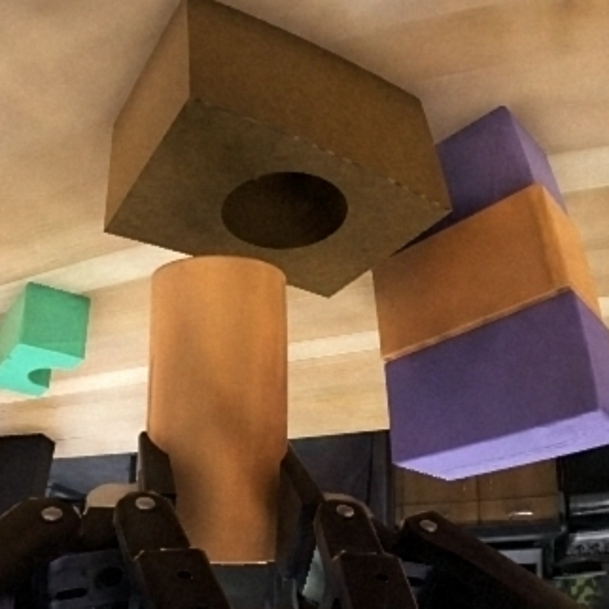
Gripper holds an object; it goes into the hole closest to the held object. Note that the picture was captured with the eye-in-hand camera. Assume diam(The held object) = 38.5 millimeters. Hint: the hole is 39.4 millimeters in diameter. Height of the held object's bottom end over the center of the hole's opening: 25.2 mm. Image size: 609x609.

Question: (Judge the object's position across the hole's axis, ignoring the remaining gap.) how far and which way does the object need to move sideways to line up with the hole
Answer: 20 mm right

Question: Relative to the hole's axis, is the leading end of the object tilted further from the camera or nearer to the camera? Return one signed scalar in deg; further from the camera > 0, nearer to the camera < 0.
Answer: -12

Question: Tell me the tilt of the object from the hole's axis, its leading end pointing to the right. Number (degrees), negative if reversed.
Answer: 1

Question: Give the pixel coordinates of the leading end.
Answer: (218, 279)

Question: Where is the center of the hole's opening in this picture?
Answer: (284, 213)

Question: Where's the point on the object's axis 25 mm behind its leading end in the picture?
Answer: (218, 366)

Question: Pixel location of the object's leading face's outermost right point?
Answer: (286, 278)

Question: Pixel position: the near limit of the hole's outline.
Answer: (285, 171)

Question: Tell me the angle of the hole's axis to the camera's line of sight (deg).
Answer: 53

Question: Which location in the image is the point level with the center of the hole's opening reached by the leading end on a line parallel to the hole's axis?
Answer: (217, 207)

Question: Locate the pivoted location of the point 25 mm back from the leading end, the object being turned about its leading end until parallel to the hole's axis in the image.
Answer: (218, 361)
